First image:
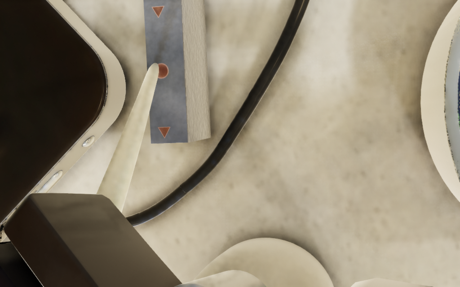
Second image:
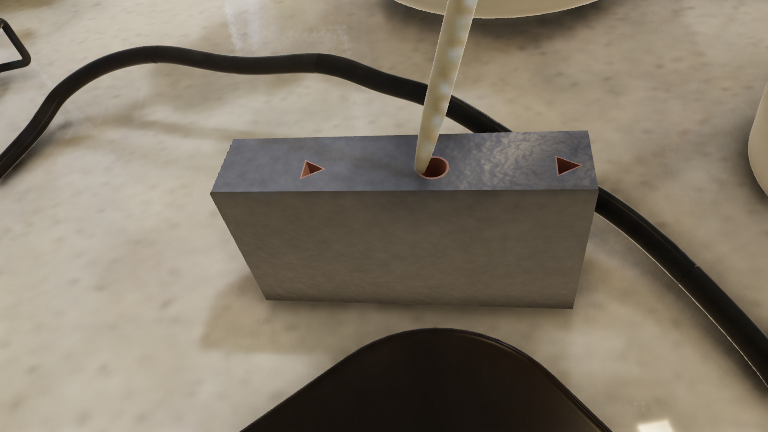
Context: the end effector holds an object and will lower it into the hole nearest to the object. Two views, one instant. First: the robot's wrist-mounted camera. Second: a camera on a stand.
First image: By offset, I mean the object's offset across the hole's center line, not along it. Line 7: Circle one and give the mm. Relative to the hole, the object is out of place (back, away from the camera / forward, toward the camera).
Back, away from the camera, 3.2 mm
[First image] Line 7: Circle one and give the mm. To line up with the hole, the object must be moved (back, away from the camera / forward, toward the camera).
Forward, toward the camera, 3.2 mm
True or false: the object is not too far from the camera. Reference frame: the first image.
False
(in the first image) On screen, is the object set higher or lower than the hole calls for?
higher
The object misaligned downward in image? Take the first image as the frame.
No
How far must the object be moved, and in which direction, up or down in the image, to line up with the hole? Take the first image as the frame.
2.2 mm down
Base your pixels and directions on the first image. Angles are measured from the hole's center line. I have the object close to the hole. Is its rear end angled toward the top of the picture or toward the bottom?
Bottom
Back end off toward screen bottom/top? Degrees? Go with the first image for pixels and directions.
Toward screen bottom, 11°
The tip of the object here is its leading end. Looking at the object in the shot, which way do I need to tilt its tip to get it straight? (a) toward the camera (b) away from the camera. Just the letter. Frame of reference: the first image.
a
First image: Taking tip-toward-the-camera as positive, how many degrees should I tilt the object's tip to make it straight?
18 degrees
